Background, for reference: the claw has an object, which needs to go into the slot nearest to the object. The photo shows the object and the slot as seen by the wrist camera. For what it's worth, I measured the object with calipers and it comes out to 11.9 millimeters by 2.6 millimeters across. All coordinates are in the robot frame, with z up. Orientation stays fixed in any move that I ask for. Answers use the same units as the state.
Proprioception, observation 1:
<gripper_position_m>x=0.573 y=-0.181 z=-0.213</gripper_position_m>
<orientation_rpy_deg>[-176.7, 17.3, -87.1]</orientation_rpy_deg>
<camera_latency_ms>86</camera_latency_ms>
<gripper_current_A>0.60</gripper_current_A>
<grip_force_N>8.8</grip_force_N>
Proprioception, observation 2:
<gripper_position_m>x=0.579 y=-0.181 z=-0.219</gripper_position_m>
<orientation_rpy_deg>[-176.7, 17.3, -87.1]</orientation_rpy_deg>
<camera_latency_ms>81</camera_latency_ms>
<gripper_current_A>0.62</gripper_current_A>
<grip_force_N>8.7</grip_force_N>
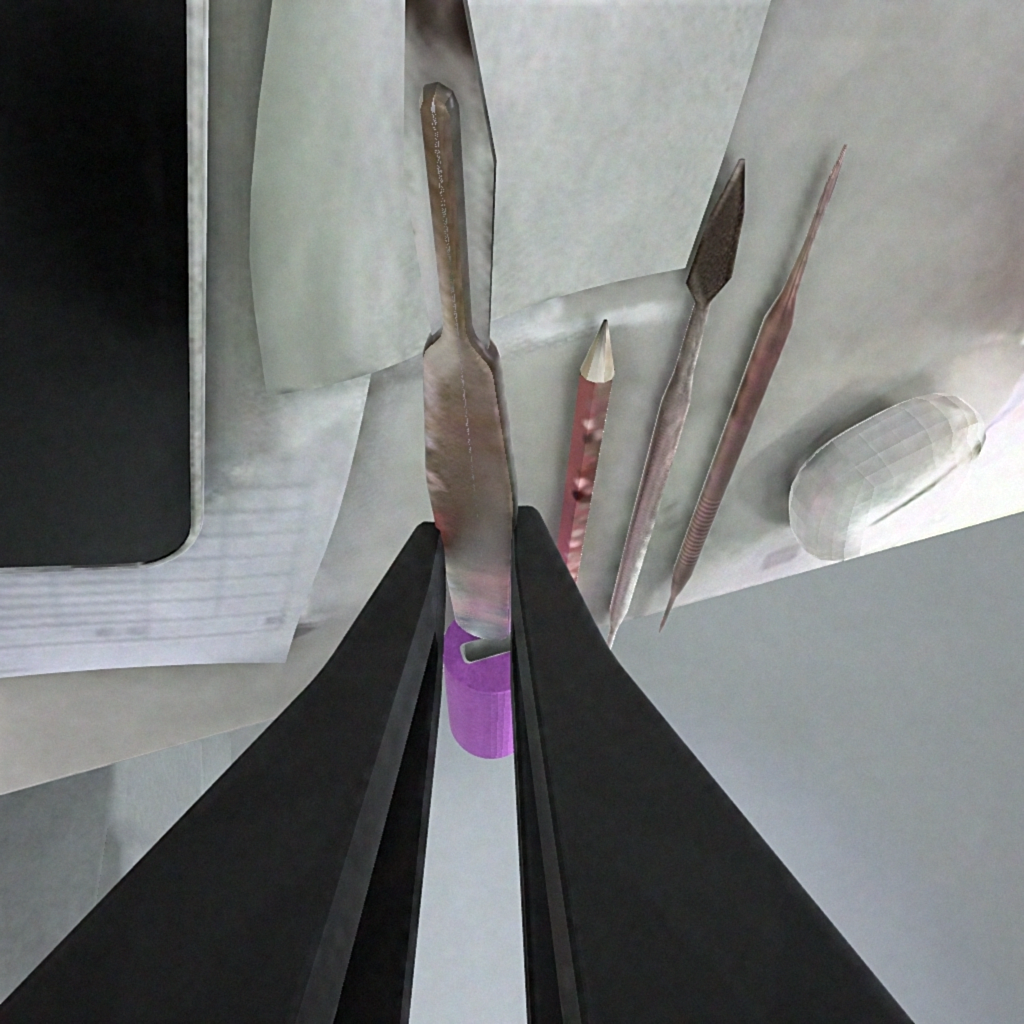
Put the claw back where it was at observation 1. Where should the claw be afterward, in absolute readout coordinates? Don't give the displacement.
x=0.573 y=-0.181 z=-0.213

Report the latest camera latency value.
81 ms
